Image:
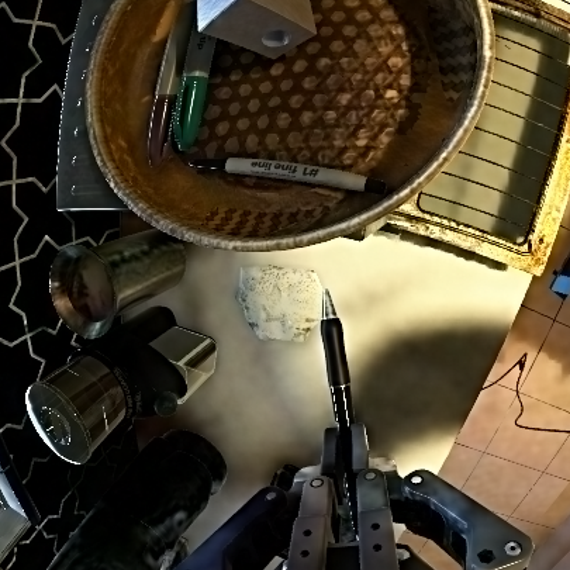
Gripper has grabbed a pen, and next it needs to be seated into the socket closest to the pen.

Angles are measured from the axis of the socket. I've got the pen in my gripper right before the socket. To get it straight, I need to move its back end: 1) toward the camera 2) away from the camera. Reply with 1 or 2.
2
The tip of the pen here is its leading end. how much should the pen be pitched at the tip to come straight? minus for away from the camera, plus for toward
+2.7°
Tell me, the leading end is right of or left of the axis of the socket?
right
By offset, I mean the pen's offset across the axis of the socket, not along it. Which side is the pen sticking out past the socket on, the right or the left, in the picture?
right
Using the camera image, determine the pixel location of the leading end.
(325, 289)
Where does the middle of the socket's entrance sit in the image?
(276, 38)
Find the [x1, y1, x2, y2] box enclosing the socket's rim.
[262, 30, 291, 46]
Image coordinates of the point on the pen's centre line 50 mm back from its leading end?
(340, 388)
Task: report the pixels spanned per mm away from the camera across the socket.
1.0
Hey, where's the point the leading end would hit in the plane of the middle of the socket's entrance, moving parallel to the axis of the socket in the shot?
(285, 40)
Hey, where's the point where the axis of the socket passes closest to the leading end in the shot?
(316, 290)
